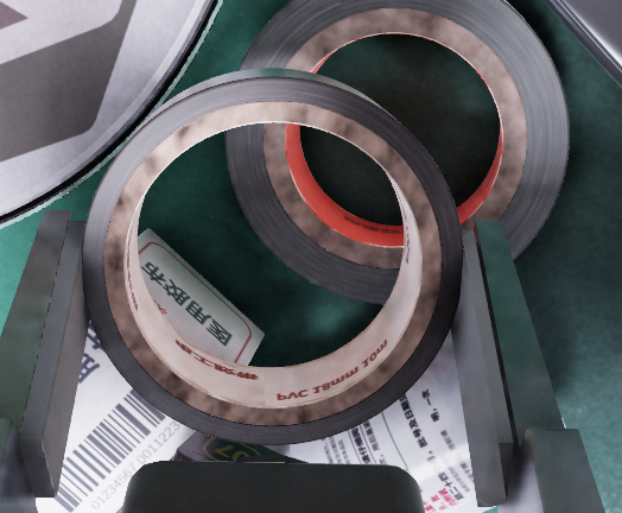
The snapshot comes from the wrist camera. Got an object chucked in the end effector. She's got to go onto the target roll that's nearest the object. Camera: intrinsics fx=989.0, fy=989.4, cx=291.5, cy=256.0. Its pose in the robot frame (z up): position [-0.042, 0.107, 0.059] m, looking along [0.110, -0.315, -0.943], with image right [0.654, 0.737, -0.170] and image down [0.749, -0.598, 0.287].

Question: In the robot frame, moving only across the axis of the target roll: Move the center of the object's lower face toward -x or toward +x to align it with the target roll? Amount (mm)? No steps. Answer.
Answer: +x, 1.8 mm
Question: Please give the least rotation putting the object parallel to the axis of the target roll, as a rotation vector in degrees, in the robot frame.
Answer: [11, -7, 0]
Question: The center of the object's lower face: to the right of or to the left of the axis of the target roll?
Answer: left
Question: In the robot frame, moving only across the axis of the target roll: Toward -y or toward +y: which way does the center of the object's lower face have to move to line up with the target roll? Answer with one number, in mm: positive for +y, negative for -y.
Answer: 23.7
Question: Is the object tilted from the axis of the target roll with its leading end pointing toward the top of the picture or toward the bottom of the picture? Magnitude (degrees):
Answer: down, 2°
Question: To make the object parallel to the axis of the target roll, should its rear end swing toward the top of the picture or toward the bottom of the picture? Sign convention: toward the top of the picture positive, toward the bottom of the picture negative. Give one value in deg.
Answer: -2
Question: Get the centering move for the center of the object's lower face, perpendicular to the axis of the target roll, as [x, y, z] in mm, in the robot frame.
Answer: [1.8, 23.7, 0.0]
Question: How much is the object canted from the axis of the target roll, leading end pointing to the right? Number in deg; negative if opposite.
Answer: -12
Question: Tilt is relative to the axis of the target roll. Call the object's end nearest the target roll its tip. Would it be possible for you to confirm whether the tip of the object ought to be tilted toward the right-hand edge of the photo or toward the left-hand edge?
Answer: It ought to be tilted toward the right-hand edge.
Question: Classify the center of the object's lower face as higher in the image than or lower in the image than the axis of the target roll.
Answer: lower
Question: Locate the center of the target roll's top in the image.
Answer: x=392, y=144
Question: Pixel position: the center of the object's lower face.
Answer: x=271, y=242
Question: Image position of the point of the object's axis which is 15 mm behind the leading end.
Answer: x=273, y=265
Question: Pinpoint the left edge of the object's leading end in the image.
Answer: x=97, y=243
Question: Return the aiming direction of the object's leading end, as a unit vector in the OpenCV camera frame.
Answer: [-0.04, -0.26, 0.97]
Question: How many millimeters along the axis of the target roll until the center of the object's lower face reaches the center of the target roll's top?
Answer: Hard to tell when looking along the axis: about 7 to 26 mm. A look from the side would help.
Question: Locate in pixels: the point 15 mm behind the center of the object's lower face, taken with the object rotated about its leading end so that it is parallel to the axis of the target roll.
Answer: x=253, y=268
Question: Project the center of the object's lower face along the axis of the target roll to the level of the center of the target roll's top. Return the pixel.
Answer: x=289, y=215
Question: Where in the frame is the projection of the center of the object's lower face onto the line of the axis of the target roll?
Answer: x=383, y=164
